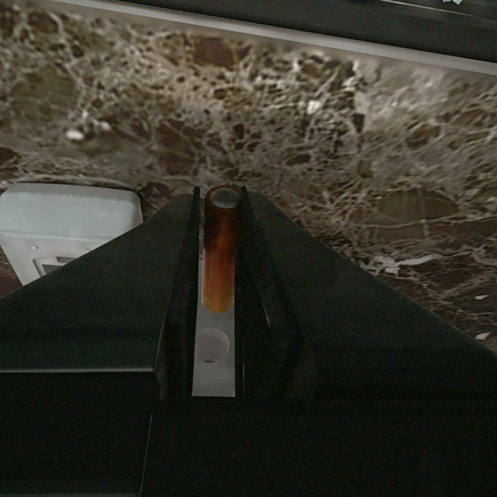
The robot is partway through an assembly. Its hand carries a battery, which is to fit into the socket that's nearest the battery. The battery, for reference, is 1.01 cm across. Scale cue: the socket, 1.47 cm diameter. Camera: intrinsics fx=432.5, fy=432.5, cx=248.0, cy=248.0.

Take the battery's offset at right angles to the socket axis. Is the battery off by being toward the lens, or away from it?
Toward the lens, 2 mm.
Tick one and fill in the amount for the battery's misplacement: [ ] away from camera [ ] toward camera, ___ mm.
Toward camera, 2 mm
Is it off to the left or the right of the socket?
right
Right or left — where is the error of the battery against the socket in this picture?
Right
